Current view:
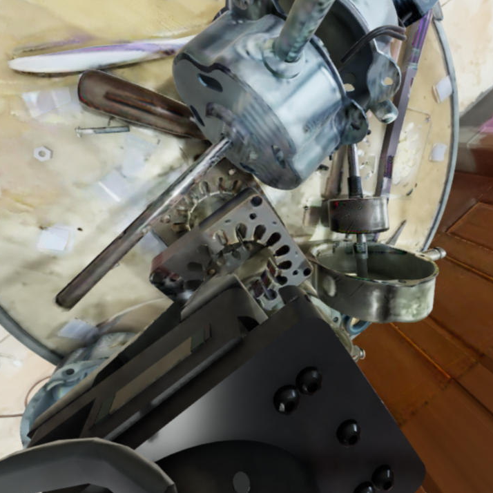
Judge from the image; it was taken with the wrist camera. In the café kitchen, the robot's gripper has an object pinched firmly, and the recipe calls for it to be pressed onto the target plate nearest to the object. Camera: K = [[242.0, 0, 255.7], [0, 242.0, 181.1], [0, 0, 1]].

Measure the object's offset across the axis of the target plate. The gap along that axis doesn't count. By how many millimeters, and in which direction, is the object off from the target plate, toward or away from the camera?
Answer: 19.2 mm away from the camera

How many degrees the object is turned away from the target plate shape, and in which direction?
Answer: 3° counterclockwise

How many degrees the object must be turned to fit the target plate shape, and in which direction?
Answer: 3° clockwise

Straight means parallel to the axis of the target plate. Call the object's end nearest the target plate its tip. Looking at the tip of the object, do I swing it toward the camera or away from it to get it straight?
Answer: Away
